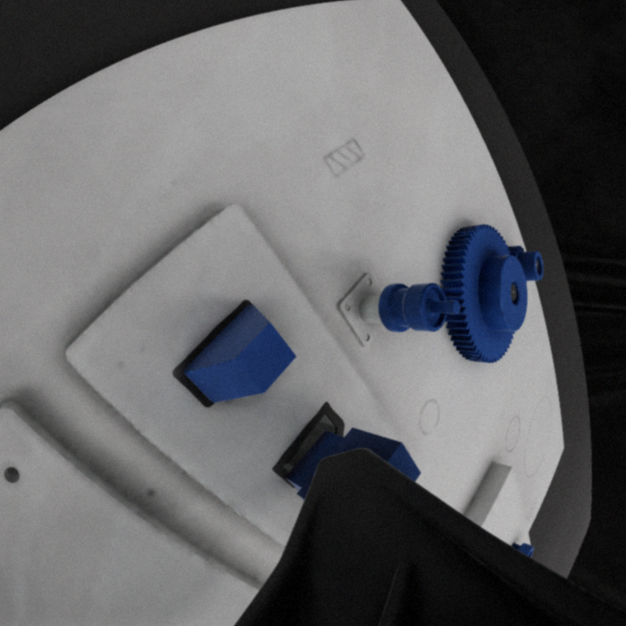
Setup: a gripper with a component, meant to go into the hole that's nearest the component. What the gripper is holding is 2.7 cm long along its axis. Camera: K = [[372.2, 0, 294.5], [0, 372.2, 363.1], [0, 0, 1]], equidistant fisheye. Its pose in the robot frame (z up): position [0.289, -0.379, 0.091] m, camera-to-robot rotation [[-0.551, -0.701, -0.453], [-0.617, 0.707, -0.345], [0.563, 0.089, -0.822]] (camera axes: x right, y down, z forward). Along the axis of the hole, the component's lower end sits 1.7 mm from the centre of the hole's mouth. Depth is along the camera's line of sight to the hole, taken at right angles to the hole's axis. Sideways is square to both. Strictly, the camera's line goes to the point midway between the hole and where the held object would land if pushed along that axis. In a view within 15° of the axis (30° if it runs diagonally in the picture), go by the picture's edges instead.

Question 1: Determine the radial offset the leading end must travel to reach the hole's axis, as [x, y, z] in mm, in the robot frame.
[0.9, -3.0, 0.0]
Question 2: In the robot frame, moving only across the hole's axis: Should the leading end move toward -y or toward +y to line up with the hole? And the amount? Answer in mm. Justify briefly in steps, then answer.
Move toward the bottom of the picture ≈ -3.1 mm, along [-0.29, 0.96, 0.00]
Move away from the viewer ≈ 0.0 mm, along [-0.96, -0.29, 0.00]
y: -3.1 × 0.96 + 0.0 × -0.29 = -3.0 mm
So: -y, 3.0 mm
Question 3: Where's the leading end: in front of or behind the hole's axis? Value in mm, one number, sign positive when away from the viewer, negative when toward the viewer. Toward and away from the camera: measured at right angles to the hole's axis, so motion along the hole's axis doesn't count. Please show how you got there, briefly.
Leading end at [313, 462], hole at [314, 450]
Gap along the axis ≈ 1.7 mm
Pushed straight in, it lands at [309, 460]
Its miss has a component of 0.1 px toward the viewer
Scale that way ≈ 2.78 px/mm
Offset = 0.1 / 2.78 = 0.0 mm
So: 0.0
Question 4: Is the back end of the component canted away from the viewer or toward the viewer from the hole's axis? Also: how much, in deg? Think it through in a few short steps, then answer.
Leading end at [313, 462]
10 mm back along its center line: [336, 473]
If it were straight, that would be at [338, 474]
The difference has a component of 1.4 px toward the viewer
At about 2.81 px/mm, that's 1.4 / 2.81 = 0.5 mm
Its back end leans asin(0.5 / 10) = 3° that way, so its leading end points away from the viewer
So: Toward, 3°
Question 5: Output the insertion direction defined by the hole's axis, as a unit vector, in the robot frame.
[0.00, 0.00, -1.00]
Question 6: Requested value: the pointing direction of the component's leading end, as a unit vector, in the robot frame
[-0.05, -0.02, -1.00]
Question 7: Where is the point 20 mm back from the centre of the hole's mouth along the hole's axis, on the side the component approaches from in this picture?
[367, 472]
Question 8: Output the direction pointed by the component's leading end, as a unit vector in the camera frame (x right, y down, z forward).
[-0.53, -0.07, 0.85]
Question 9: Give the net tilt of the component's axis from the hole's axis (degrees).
3°
